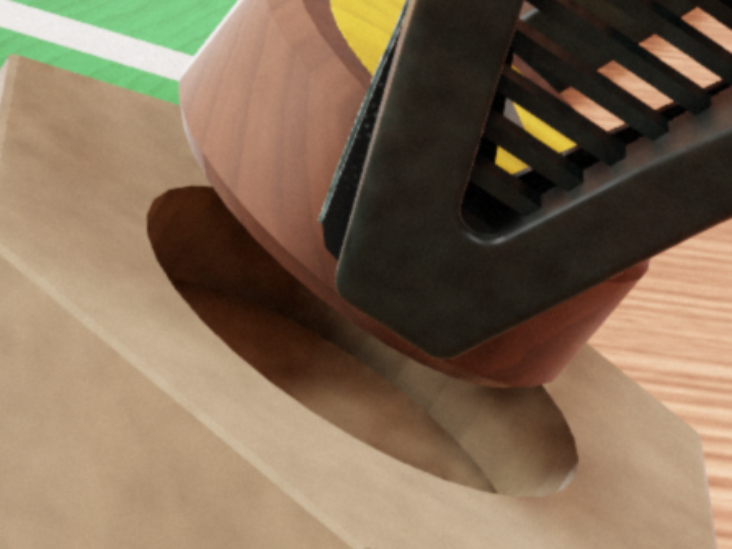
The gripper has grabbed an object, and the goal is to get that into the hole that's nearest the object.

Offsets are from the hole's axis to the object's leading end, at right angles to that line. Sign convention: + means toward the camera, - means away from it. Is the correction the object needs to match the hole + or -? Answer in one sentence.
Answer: The correction is +.
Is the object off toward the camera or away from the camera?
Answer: away from the camera
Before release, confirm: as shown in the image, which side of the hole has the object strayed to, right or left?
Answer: Left
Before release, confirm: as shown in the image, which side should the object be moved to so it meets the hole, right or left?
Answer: Right
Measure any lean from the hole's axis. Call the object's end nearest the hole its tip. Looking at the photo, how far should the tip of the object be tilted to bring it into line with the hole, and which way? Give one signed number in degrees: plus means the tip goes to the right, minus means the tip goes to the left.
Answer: 6°
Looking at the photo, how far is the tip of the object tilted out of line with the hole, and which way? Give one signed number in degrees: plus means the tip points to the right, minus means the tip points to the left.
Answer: -6°
